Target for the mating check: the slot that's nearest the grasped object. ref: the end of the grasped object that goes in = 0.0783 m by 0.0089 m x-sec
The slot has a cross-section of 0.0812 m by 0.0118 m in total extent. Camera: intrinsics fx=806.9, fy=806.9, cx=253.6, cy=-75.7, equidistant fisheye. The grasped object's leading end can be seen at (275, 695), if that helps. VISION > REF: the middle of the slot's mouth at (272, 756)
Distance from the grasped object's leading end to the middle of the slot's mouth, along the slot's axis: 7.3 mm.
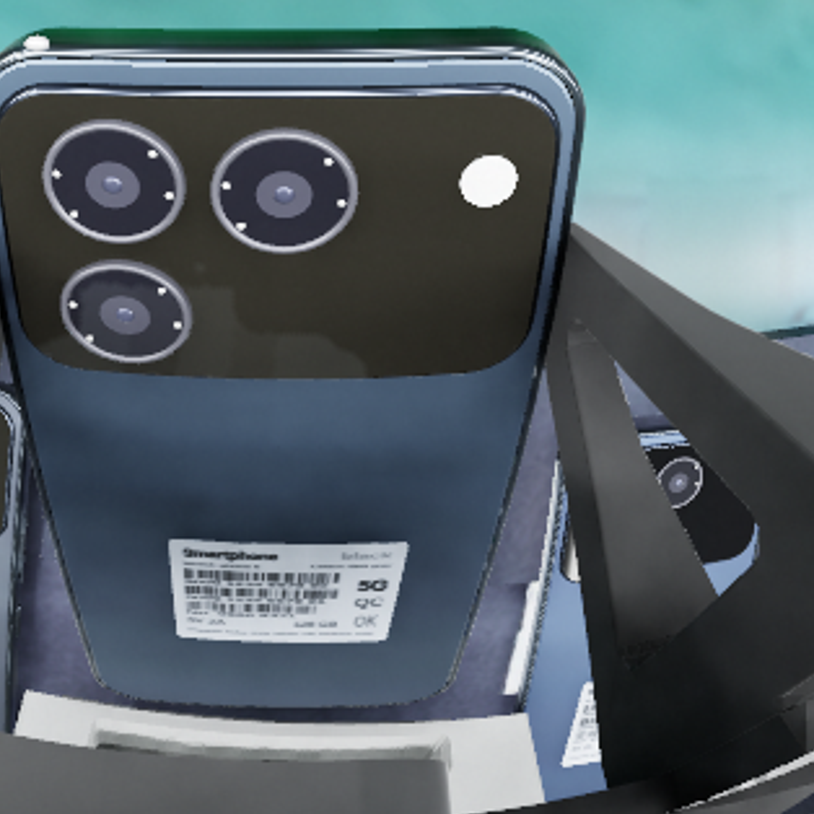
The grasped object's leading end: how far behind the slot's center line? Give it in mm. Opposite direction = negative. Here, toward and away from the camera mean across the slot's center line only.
13.8
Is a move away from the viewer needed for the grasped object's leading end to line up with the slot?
no
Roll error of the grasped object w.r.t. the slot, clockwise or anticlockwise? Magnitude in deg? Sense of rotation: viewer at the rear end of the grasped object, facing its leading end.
0°
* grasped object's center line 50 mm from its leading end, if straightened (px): (307, 596)
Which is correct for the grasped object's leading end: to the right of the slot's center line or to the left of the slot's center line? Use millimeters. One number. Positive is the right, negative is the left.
-4.1
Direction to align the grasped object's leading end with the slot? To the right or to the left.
right
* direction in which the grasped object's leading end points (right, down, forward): [0.02, 0.99, 0.17]
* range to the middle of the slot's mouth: 21.2 cm
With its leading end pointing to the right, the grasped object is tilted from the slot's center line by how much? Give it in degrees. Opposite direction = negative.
7
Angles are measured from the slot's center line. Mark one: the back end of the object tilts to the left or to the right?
left
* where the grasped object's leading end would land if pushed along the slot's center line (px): (272, 706)
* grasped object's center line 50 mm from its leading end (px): (275, 590)
